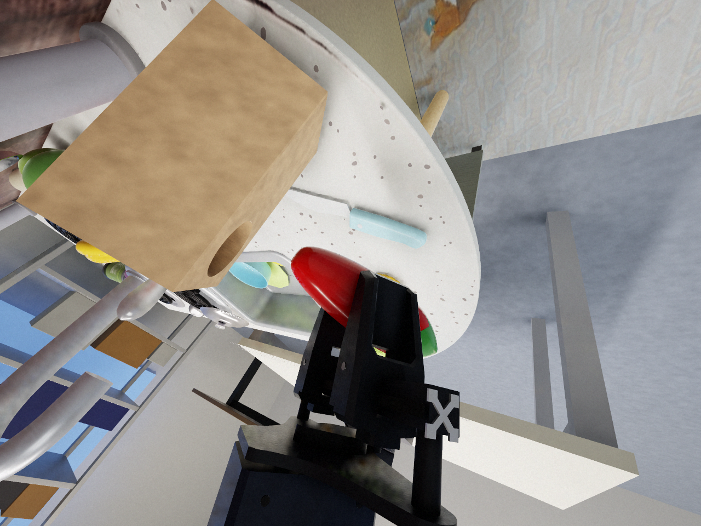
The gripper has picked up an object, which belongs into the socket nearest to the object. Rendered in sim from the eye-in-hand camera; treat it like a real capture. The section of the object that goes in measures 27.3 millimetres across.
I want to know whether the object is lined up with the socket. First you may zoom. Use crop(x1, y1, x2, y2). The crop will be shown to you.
crop(60, 80, 440, 460)
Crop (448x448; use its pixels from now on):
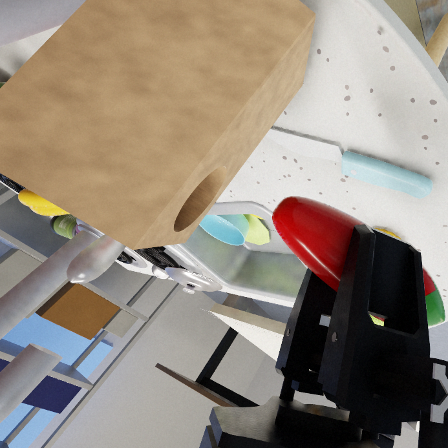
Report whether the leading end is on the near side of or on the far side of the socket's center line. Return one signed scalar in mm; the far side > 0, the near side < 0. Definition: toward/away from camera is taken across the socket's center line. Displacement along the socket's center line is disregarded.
-12.2
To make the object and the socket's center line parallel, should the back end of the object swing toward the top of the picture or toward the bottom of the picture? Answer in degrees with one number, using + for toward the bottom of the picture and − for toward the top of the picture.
-0.7
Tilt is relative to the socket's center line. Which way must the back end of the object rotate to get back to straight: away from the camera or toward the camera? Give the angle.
Toward the camera, 6.5°
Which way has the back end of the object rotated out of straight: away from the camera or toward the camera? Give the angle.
Away from the camera, 6.5°
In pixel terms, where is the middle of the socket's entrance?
x=202, y=198
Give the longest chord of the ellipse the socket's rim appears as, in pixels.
82
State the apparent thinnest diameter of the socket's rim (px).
21
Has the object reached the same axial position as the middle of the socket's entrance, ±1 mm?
no
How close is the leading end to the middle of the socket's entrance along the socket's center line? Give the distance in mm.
25.2 mm
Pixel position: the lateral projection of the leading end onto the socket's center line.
x=258, y=234
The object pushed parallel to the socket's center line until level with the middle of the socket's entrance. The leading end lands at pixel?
x=216, y=164
